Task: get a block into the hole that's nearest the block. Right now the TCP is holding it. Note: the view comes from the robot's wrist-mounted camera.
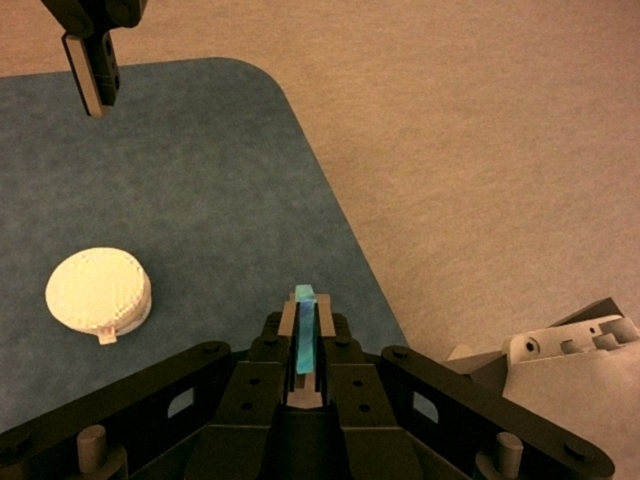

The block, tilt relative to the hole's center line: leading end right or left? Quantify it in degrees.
right, 1 deg
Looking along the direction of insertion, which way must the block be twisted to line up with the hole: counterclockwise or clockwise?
clockwise
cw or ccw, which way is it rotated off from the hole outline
ccw
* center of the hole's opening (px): (297, 376)
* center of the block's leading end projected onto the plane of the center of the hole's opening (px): (301, 383)
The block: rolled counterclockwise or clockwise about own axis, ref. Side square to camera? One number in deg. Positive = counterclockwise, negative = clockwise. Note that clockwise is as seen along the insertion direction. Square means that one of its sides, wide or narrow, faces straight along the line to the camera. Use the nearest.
+12
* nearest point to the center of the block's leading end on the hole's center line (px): (299, 356)
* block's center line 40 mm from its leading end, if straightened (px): (307, 296)
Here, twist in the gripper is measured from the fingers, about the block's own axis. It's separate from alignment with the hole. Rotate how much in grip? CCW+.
-11°
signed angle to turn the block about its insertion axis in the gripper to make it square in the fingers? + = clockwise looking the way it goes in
+11°
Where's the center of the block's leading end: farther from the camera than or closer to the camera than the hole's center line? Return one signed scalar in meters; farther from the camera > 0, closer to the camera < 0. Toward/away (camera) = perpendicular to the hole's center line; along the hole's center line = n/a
-0.0048
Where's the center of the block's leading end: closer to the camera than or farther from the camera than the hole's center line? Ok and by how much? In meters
closer, 0.0048 m
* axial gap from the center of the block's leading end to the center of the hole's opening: 0.0141 m
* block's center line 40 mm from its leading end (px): (305, 296)
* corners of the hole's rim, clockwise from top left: (289, 365), (306, 365), (306, 388), (288, 388)
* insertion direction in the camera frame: [-0.08, 0.91, 0.40]
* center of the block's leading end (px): (302, 363)
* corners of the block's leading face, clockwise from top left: (293, 354), (307, 352), (312, 372), (297, 374)
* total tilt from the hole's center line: 2 deg
